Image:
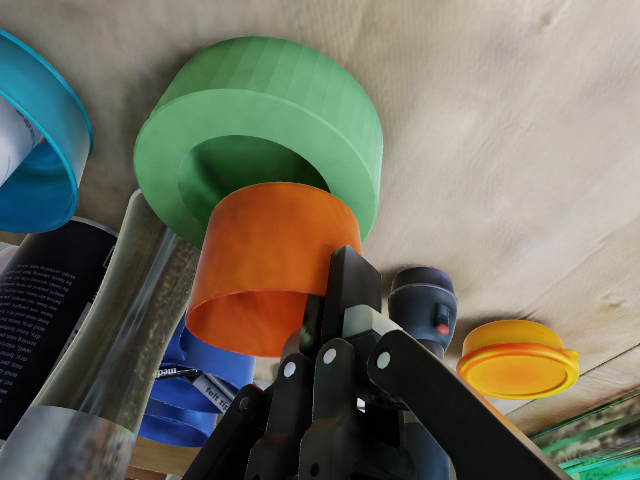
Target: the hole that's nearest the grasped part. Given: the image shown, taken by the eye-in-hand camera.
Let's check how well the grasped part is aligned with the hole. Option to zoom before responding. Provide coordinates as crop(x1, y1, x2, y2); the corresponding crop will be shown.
crop(120, 10, 470, 360)
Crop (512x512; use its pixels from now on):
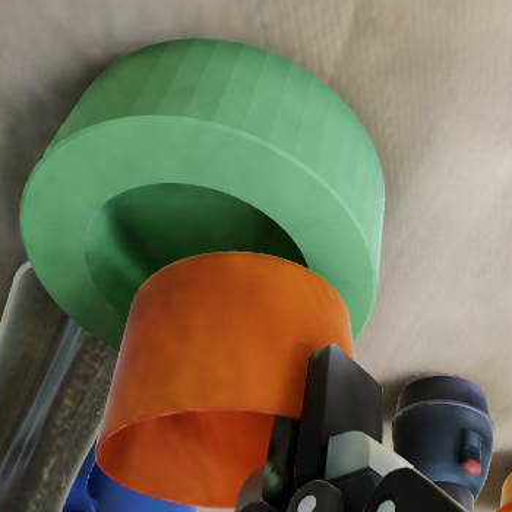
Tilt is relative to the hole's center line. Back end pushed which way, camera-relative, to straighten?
Toward the camera.
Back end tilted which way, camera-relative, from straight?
Away from the camera.
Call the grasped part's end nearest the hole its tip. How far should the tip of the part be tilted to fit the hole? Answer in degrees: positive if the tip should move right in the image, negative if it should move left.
+10°
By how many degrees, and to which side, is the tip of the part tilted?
10° to the left
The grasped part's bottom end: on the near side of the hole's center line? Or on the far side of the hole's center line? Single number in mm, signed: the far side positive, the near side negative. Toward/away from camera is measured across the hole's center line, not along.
2.8
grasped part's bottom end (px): (241, 311)
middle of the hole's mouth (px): (197, 278)
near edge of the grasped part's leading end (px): (265, 249)
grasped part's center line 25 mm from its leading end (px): (237, 383)
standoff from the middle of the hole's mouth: 5.6 mm
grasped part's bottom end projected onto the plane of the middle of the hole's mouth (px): (244, 298)
